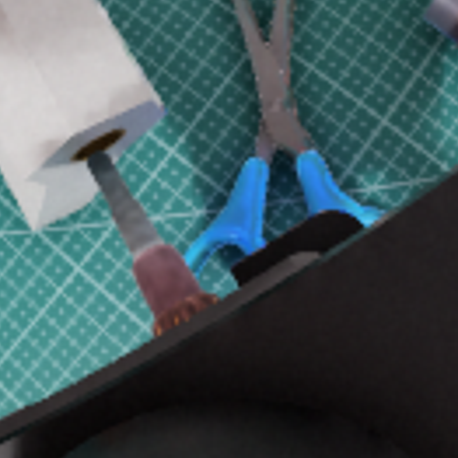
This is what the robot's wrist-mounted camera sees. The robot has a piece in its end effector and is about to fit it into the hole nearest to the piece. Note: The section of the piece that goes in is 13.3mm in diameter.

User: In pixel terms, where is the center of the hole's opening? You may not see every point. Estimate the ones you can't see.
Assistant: (98, 145)
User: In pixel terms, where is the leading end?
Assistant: (95, 156)
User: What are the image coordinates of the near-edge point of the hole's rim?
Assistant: (95, 139)
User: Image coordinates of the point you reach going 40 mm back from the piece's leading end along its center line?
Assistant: (168, 287)
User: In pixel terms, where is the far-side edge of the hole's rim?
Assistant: (101, 151)
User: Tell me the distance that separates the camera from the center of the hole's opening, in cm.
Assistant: 19.1 cm
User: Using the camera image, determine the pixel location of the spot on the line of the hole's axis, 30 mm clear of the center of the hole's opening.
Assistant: (156, 244)
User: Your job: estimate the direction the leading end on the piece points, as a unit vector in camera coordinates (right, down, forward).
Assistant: [-0.44, -0.78, 0.45]
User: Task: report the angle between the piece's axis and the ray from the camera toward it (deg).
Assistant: 66 degrees
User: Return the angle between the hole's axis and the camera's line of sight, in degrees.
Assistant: 76 degrees
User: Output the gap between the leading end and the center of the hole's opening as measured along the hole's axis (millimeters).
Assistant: 2 mm
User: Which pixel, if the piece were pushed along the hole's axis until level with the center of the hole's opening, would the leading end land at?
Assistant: (92, 150)
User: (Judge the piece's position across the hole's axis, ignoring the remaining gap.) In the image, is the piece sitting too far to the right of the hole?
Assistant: No
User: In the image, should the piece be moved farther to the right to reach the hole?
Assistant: Yes
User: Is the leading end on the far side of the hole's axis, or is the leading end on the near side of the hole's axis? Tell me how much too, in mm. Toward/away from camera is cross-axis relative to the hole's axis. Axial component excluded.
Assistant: Unclear from this view: somewhere between 3 mm to the near side and 13 mm to the far side. A closer look or another angle would help.
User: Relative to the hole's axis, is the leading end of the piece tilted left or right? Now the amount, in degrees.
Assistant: Right, 1 degree
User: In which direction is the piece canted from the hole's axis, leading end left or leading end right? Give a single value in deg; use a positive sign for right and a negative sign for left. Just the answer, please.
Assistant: 1
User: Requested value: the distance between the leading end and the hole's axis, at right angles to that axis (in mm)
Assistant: 2 mm
